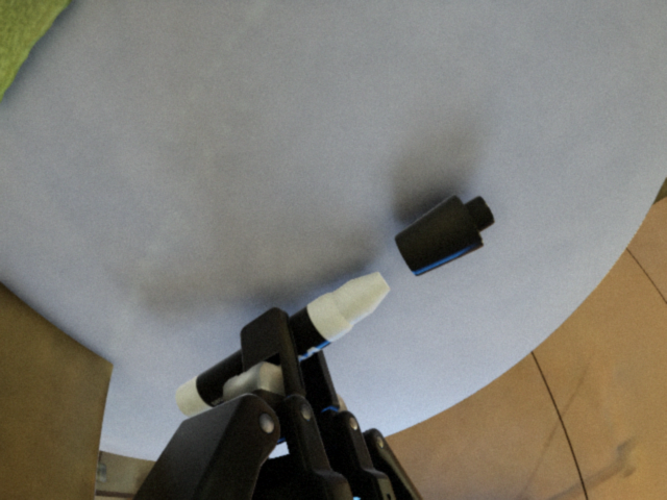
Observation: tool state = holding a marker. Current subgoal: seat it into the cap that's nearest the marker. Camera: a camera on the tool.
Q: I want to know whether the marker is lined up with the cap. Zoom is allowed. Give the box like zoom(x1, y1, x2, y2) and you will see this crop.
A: zoom(290, 190, 480, 380)
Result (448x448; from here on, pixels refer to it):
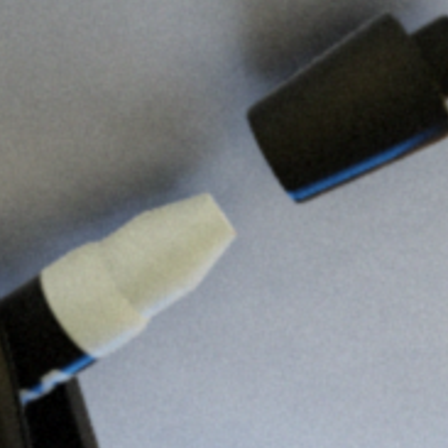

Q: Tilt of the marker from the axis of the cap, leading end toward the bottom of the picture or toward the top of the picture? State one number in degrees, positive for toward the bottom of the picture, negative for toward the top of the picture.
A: -6

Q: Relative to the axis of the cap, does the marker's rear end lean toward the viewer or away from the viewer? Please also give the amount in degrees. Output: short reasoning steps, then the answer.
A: Leading end at (221, 214)
30 mm back along its center line: (66, 317)
If it were straight, that would be at (69, 293)
The difference has a component of 17.5 px toward the viewer
At about 2.92 px/mm, that's 17.5 / 2.92 = 6.0 mm
Its rear end leans asin(6.0 / 30) = 12° that way, so its leading end points away from the viewer
Answer: 12 degrees toward

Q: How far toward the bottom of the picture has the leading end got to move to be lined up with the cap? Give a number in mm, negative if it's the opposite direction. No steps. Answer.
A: -3.8
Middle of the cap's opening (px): (275, 155)
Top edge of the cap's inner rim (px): (250, 108)
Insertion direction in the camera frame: [0.80, -0.48, -0.35]
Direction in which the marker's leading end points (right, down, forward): [0.81, -0.57, -0.13]
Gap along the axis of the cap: 13.2 mm
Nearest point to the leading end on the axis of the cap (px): (195, 199)
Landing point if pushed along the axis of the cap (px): (296, 173)
